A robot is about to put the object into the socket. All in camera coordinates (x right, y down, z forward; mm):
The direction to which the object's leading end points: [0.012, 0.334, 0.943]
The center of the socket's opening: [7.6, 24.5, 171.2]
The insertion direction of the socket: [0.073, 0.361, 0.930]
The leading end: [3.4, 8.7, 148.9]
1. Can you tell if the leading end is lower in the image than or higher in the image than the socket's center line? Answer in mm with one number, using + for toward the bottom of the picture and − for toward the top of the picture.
-6.7
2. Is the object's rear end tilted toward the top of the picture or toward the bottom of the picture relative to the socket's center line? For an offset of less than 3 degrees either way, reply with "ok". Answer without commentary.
ok
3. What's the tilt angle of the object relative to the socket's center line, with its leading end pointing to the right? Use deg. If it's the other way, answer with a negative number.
-4
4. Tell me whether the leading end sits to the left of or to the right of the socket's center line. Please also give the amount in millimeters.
Left, 2.2 mm
